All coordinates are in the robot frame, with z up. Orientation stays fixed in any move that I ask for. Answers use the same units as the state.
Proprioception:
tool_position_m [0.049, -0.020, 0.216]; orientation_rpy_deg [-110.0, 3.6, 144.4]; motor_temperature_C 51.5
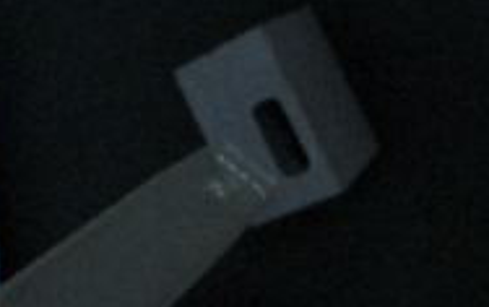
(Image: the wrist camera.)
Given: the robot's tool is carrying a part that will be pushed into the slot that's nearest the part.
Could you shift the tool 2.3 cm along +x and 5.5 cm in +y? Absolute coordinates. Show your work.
Now at [0.049, -0.020, 0.216]
Move by [0.023, 0.055, 0.000]
x: 0.049 + 0.023 = 0.072
y: -0.020 + 0.055 = 0.035
z: 0.216 + 0.000 = 0.216
So: [0.072, 0.035, 0.216]
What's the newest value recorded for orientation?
[-110.0, 3.6, 144.4]
